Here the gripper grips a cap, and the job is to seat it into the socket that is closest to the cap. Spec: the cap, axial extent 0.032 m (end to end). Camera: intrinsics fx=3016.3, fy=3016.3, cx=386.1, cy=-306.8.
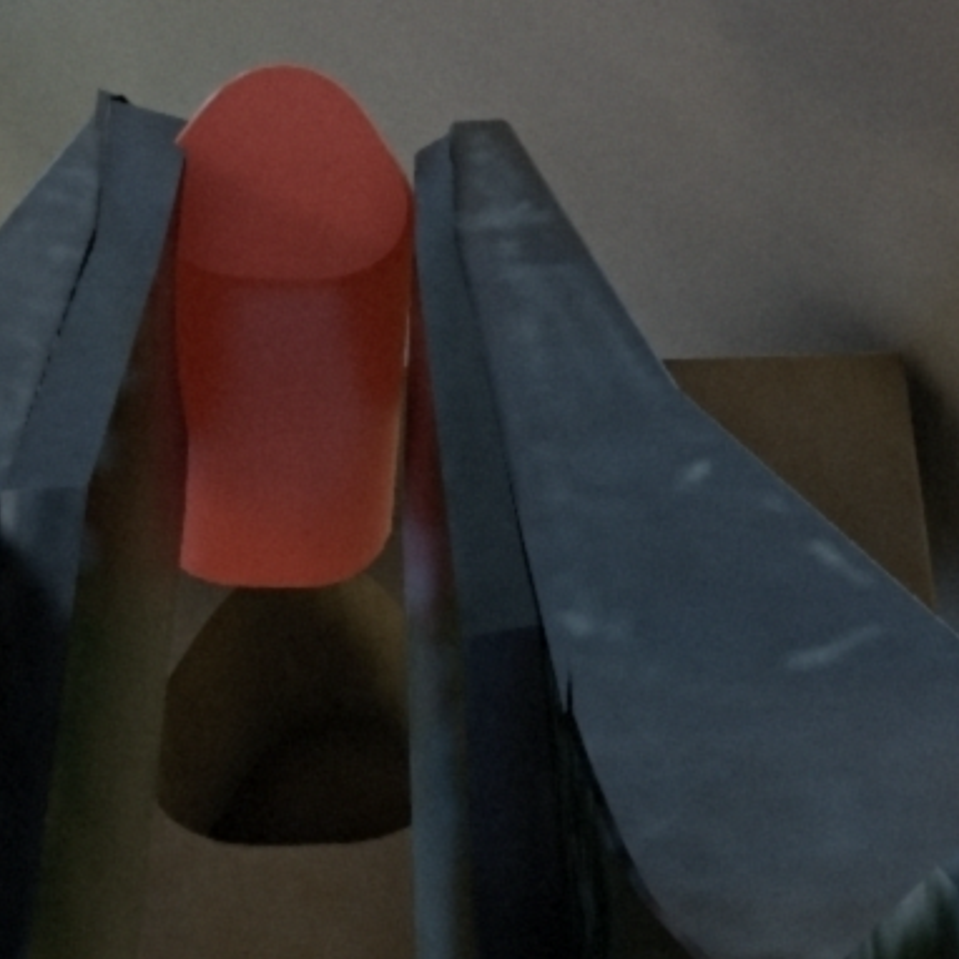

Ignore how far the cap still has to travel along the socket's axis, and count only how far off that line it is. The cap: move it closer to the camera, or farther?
Closer

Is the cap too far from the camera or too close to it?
Too far from the camera, by 3.8 mm.

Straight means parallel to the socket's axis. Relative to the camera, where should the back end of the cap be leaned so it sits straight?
Away from the camera

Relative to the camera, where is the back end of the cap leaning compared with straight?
Toward the camera

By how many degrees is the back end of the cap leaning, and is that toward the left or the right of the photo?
5°, toward the right.
